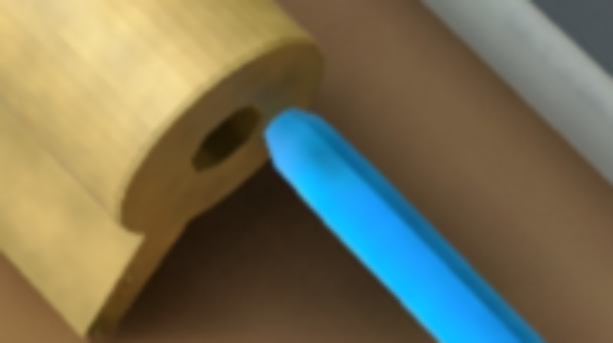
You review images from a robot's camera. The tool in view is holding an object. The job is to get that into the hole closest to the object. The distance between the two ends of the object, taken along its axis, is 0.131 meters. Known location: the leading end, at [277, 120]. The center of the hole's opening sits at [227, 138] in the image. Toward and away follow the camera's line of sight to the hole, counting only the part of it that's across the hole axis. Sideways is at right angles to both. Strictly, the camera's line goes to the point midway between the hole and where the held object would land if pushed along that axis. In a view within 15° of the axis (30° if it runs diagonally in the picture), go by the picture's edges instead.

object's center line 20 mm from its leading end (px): [438, 287]
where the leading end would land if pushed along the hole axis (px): [267, 110]

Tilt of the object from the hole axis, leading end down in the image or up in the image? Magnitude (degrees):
up, 2°

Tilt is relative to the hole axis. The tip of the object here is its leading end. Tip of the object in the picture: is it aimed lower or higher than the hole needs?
higher
